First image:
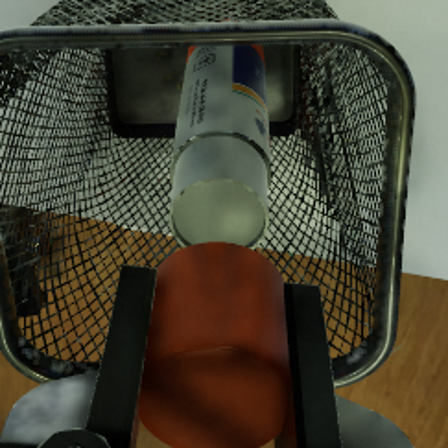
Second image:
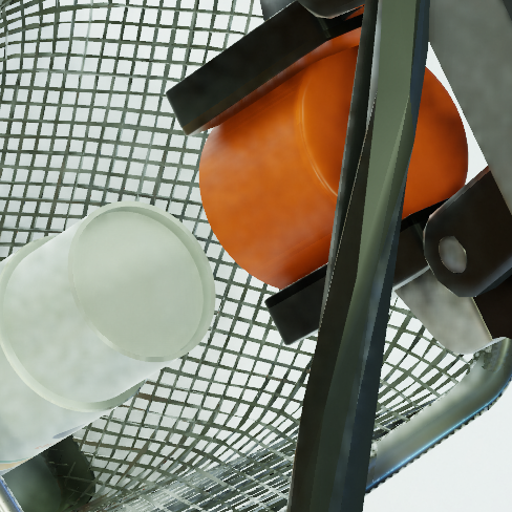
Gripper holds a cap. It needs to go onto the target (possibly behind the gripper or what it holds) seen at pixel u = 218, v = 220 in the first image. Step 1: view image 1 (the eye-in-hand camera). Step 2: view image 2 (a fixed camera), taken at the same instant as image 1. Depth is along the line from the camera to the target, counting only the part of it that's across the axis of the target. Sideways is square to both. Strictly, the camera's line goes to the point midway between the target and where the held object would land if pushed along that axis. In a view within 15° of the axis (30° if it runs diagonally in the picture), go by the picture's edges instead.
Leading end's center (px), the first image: (217, 297)
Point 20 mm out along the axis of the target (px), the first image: (216, 277)
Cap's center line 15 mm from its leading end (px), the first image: (215, 356)
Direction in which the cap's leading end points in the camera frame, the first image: [0.02, -0.42, 0.91]
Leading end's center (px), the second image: (285, 196)
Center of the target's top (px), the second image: (142, 281)
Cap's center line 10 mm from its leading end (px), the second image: (324, 172)
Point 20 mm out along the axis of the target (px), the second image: (214, 235)
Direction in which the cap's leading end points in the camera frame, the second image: [-0.49, 0.32, 0.81]
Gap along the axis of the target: 31 mm
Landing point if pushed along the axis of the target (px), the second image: (169, 269)
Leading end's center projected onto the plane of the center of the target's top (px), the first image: (221, 202)
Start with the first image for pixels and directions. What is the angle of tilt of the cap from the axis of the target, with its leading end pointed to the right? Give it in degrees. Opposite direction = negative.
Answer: 0
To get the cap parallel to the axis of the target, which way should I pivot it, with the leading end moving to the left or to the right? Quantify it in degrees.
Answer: 0°
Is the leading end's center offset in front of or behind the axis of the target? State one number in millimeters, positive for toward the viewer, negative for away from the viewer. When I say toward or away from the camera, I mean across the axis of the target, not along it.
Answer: 5
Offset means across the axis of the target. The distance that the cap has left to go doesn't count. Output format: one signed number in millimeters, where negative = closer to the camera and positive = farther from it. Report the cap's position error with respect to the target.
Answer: -5
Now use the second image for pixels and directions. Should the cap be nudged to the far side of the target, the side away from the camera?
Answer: No
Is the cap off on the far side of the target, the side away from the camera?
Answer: Yes
